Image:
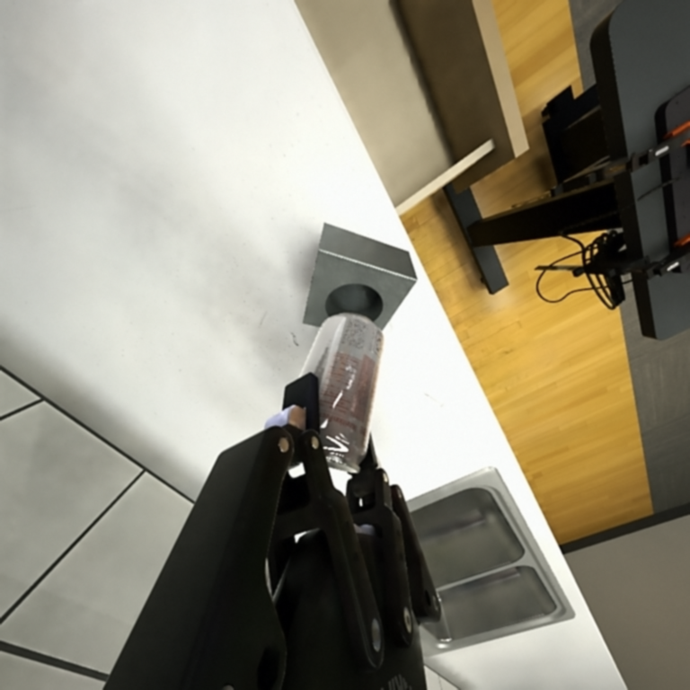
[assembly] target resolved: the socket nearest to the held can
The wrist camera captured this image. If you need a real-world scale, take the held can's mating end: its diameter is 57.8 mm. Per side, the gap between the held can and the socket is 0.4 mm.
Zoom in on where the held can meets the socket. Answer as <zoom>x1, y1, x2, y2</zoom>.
<zoom>230, 220, 480, 470</zoom>
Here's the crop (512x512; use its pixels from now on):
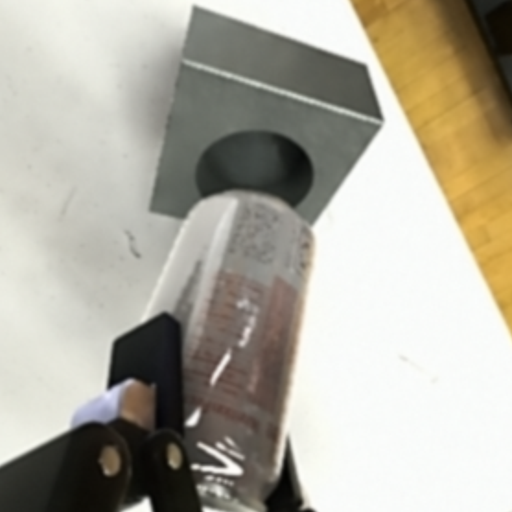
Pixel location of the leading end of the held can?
(254, 227)
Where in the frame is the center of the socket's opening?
(254, 180)
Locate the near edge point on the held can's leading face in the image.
(254, 188)
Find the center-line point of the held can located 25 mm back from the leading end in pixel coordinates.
(240, 274)
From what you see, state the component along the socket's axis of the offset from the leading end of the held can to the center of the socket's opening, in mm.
36
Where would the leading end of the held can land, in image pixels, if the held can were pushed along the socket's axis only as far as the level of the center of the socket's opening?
(254, 172)
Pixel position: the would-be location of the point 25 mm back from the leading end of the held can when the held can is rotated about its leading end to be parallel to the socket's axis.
(254, 274)
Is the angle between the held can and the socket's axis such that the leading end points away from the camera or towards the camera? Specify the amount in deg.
1° towards
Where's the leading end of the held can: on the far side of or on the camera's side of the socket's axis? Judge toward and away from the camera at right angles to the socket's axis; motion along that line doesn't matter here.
Camera's side
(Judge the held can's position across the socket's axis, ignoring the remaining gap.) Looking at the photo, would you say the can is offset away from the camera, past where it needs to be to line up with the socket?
No
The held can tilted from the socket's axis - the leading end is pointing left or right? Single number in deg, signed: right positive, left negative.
+13
